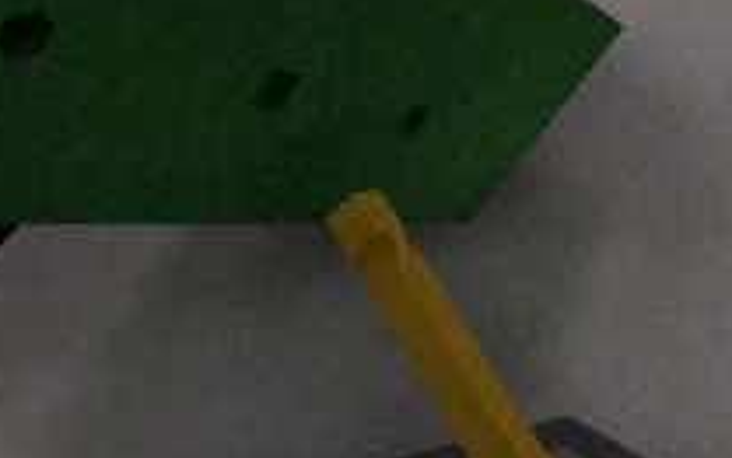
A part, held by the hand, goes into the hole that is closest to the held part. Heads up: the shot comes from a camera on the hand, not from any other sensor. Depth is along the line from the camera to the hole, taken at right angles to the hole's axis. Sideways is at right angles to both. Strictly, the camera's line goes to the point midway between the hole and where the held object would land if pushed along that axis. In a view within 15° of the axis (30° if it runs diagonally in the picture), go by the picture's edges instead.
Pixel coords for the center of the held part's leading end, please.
(352, 204)
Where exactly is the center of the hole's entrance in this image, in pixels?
(276, 90)
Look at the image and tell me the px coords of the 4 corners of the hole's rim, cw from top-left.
(275, 68), (302, 75), (276, 111), (249, 106)
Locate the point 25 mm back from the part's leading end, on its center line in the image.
(481, 413)
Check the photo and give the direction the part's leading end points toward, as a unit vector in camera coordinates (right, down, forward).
[-0.52, -0.79, 0.32]
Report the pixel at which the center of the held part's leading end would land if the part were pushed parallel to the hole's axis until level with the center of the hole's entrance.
(232, 85)
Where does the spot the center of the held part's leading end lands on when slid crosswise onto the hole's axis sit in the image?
(392, 201)
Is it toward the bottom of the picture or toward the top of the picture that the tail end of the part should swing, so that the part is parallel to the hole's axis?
up
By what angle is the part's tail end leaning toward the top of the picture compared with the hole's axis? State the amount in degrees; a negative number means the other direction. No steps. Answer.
-13
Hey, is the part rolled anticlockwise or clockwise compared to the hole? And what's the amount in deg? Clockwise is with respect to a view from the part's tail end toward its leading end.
Can't tell exactly from this view: somewhere between 9 deg clockwise and 26 deg anticlockwise. I'd look again from closer, or from another side.
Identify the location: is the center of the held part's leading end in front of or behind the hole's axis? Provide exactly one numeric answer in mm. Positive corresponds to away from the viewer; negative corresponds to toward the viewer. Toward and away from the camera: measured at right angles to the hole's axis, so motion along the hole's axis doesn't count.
-7.6
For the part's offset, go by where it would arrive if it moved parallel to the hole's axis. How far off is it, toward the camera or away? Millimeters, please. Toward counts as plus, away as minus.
+7.6 mm
